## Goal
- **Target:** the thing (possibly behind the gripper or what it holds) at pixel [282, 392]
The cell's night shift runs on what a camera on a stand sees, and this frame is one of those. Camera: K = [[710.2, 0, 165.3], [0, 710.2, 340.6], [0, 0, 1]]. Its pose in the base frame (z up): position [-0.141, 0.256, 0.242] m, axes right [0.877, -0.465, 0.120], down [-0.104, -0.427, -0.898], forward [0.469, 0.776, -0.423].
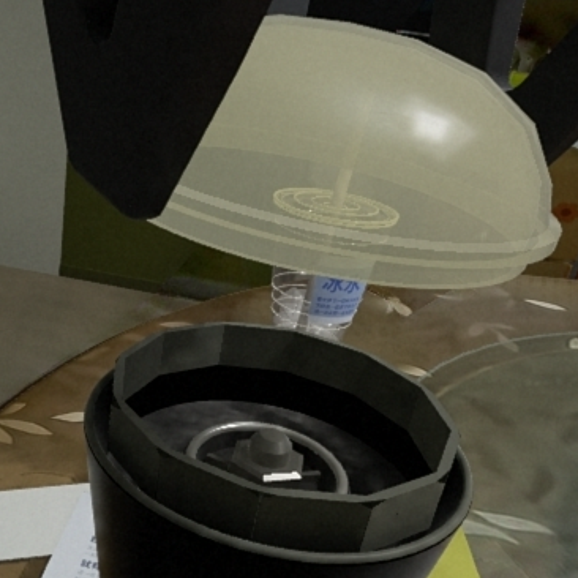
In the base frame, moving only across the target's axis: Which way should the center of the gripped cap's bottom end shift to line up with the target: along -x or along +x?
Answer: +x
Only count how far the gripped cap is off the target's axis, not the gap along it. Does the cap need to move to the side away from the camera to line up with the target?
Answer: Yes
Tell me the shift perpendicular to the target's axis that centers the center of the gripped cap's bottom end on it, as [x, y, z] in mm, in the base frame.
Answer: [4.2, 0.9, 0.0]
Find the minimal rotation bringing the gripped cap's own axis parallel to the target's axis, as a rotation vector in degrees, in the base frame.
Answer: [-3, -1, 0]
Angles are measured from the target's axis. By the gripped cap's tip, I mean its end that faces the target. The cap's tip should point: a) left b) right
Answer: b
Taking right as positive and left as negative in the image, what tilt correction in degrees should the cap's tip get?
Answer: 3°
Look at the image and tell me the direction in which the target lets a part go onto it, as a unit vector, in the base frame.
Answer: [0.00, 0.00, -1.00]
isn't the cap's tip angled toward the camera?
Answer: no
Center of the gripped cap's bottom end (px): (304, 200)
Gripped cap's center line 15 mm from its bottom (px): (335, 77)
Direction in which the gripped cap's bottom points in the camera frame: [-0.16, 0.88, 0.45]
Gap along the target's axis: 29.6 mm
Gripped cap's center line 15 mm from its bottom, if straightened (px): (329, 76)
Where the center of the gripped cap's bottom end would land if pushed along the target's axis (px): (263, 400)
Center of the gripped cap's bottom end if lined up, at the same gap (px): (325, 197)
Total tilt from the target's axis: 3°
